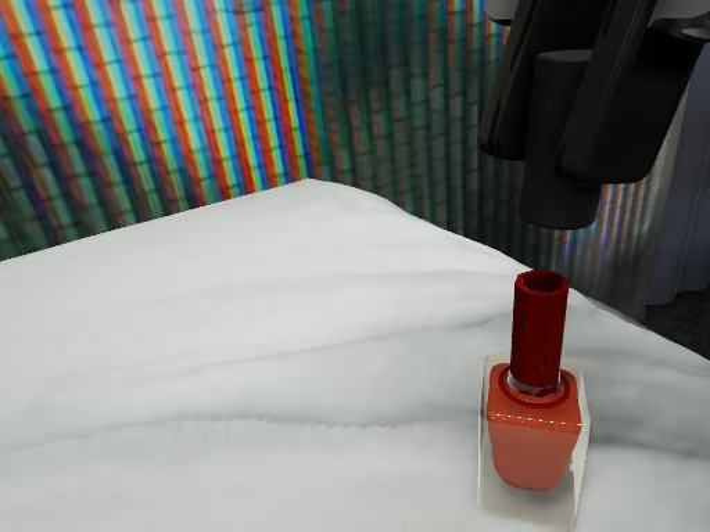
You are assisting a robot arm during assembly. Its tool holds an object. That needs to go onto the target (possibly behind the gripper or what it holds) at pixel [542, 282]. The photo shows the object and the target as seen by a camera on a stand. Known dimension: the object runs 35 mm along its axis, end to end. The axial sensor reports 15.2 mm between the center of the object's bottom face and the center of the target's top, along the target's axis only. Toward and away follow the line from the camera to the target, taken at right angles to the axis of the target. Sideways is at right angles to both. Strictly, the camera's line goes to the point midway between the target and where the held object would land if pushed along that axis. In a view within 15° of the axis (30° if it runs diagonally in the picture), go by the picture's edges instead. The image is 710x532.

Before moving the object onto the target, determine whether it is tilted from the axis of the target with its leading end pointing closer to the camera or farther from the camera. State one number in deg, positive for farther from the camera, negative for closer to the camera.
1
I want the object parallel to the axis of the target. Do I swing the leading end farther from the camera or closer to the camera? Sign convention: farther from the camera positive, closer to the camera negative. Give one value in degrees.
-1
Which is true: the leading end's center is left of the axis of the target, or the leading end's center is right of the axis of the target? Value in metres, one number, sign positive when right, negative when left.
0.0017
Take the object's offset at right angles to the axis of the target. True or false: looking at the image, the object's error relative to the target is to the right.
True
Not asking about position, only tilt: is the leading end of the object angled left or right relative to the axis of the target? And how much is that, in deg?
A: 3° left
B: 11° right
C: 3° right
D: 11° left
A
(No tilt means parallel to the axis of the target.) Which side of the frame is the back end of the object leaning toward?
Right
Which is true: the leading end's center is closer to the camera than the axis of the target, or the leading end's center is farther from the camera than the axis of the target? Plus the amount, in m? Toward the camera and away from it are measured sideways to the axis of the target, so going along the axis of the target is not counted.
Farther, 0.0052 m
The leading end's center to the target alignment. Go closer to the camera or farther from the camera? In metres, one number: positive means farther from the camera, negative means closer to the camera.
-0.0052
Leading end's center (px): (555, 215)
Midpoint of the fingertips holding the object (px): (556, 164)
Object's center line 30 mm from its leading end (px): (578, 78)
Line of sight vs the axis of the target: 60°
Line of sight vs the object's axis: 67°
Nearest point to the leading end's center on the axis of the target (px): (546, 223)
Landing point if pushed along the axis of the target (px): (550, 272)
